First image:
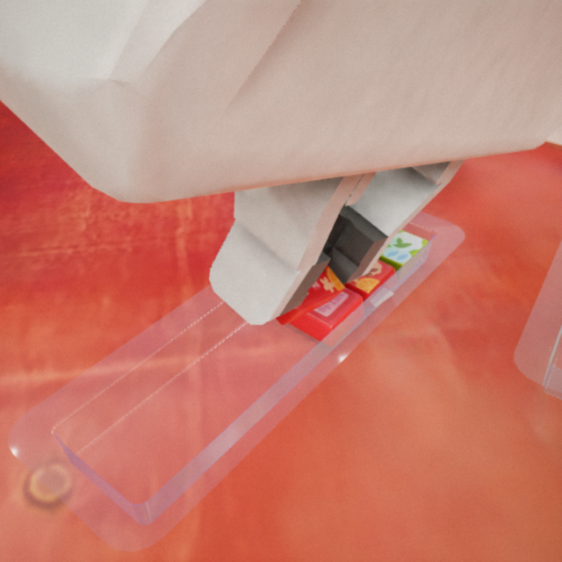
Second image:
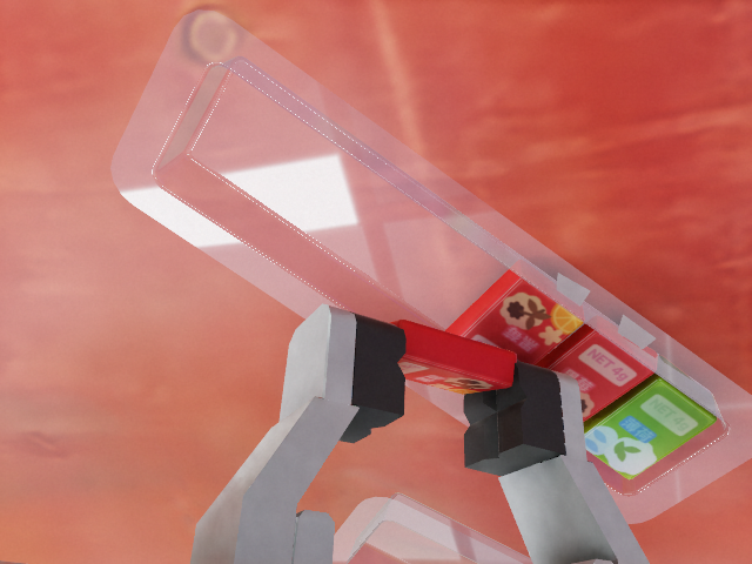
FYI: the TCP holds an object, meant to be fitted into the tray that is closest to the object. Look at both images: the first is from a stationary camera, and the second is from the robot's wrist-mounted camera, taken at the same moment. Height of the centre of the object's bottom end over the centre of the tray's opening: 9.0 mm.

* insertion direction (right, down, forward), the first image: [-0.01, 0.78, 0.63]
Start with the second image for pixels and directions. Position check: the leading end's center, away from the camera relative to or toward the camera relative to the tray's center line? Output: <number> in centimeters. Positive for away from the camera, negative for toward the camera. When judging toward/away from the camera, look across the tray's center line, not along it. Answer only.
0.2
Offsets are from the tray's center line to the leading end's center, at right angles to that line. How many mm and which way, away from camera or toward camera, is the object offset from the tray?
2 mm away from the camera.
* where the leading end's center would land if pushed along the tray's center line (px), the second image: (444, 313)
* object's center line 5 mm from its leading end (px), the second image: (434, 367)
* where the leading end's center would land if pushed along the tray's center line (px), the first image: (286, 314)
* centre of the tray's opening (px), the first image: (279, 313)
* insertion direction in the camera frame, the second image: [0.21, -0.54, 0.82]
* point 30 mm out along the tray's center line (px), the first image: (281, 217)
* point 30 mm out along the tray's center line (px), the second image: (422, 410)
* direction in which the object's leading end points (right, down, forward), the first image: [-0.62, 0.58, 0.53]
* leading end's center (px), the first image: (287, 288)
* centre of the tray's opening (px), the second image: (446, 306)
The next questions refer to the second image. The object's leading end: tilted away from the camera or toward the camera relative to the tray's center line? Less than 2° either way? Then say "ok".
toward
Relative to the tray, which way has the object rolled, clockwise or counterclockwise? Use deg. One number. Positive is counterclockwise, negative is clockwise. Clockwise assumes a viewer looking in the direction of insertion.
-1
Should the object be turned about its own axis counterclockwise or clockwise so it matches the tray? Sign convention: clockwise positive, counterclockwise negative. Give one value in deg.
-1
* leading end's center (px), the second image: (438, 341)
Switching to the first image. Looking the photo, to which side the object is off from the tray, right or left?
Right
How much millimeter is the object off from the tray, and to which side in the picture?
2 mm to the right
